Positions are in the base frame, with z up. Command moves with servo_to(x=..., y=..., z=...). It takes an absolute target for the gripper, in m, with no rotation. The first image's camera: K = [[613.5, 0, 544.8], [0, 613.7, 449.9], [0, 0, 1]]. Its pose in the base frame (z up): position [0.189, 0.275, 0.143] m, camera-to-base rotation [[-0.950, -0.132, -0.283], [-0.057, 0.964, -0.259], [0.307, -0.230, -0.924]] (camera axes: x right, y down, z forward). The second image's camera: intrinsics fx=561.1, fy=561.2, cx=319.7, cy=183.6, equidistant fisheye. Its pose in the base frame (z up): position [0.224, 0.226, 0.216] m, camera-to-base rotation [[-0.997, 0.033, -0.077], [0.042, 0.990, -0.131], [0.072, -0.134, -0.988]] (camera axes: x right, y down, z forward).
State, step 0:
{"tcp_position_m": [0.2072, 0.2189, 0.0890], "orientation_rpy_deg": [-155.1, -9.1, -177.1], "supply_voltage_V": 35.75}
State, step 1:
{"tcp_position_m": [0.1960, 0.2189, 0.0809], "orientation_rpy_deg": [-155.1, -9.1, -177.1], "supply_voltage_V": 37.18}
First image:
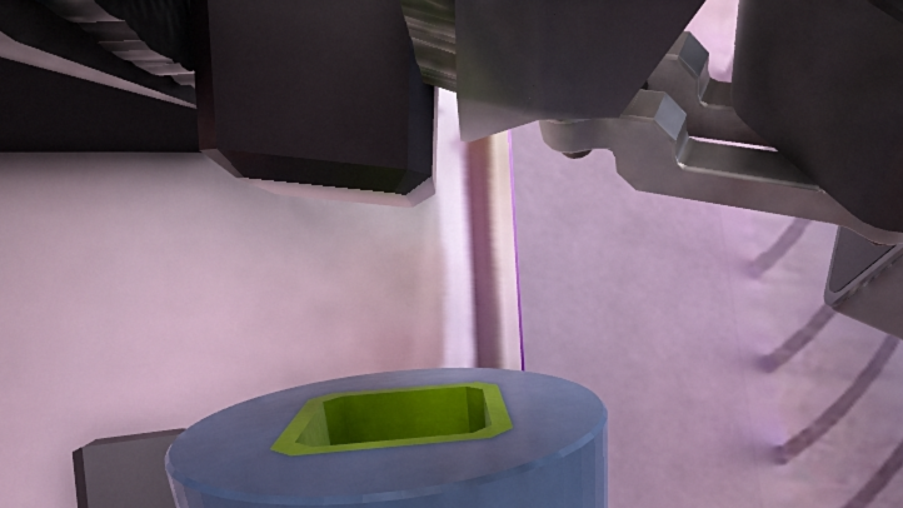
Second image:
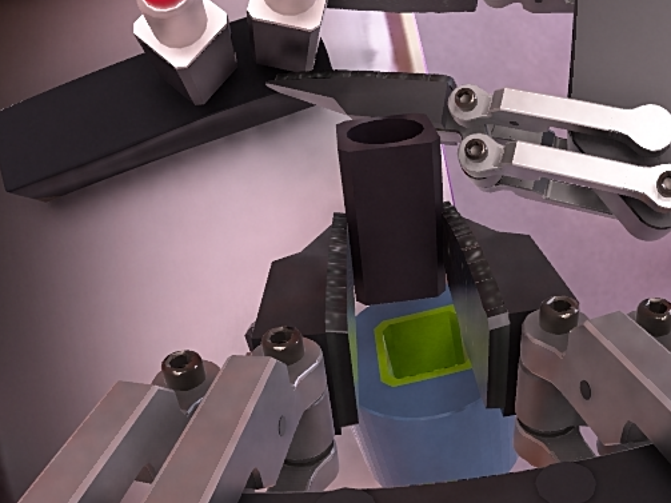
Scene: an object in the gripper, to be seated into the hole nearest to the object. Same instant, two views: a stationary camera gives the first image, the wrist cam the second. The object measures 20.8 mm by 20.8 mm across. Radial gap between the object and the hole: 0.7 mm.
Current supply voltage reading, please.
37.18 V
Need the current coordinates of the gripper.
[0.1960, 0.2189, 0.0809]
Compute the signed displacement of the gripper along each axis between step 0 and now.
[-0.0112, 0.0000, -0.0081]
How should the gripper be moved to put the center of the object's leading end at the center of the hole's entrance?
servo_to(x=0.1856, y=0.2370, z=0.0647)
